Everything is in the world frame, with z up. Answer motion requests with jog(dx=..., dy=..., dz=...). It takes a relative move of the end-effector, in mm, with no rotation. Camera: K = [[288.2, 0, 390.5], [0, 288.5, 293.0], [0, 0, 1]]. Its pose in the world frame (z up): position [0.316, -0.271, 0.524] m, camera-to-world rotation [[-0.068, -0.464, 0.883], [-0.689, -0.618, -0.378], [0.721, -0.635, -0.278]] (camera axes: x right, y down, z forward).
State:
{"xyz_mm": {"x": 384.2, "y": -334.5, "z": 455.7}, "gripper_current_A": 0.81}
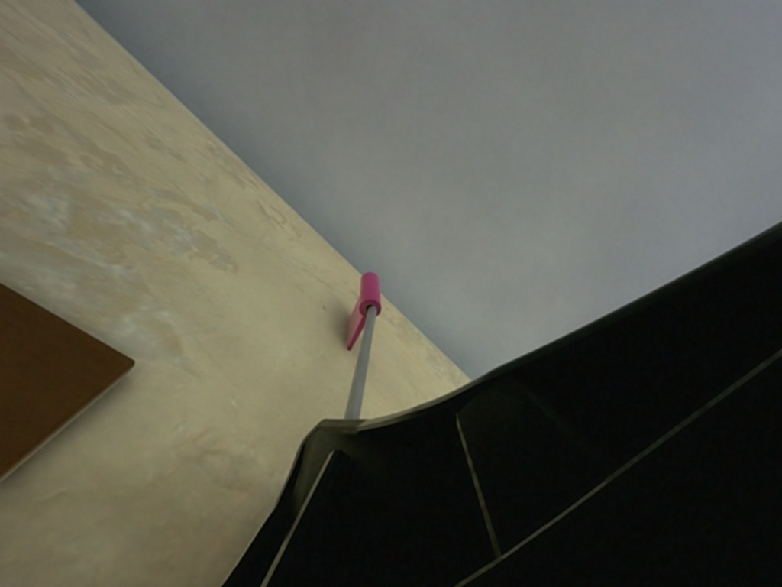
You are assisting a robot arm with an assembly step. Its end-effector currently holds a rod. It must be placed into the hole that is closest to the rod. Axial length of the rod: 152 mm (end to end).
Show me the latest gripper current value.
0.81 A
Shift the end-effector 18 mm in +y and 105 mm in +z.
jog(dx=0.0, dy=18.0, dz=105.0)
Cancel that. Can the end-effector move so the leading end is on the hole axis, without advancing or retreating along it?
jog(dx=0.0, dy=-0.5, dz=-3.7)
